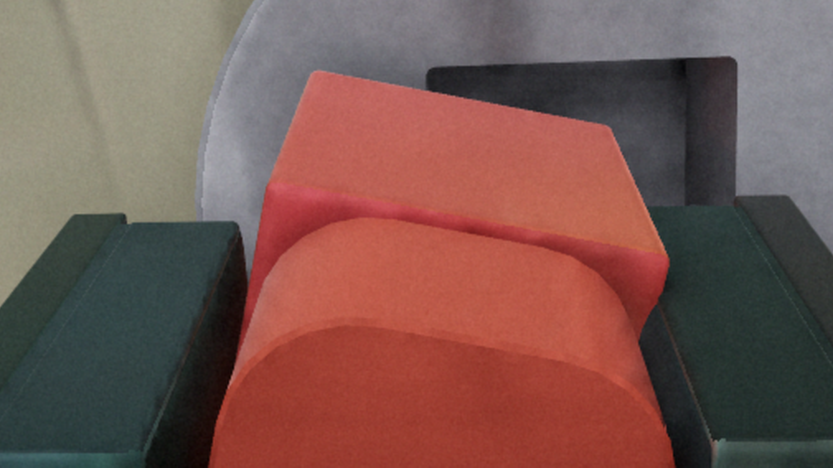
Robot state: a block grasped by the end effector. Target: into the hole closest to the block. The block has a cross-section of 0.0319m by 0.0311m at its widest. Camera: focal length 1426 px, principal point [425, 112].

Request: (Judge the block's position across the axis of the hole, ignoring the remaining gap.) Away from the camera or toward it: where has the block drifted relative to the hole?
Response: Toward it

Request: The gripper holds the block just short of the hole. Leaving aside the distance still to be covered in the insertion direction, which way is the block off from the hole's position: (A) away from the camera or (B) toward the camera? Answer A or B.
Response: B

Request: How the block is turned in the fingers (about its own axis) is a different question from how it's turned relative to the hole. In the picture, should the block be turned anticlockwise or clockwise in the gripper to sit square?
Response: anticlockwise

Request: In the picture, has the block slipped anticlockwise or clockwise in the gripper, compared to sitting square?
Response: clockwise

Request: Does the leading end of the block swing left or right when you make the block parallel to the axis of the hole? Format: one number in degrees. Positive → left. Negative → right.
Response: 1

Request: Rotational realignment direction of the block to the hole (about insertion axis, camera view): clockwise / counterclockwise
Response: counterclockwise

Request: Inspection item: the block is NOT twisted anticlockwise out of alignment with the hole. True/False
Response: True

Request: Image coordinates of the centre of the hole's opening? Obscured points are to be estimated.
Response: [583, 213]

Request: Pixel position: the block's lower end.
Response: [432, 244]

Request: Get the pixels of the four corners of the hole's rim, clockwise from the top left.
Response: [425, 67], [738, 56], [733, 352], [436, 363]

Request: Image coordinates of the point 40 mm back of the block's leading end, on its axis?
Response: [430, 418]

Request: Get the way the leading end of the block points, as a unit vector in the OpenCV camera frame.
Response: [0.01, -0.24, 0.97]

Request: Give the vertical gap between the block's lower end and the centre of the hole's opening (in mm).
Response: 11.1 mm

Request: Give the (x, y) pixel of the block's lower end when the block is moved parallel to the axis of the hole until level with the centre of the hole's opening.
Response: [431, 211]
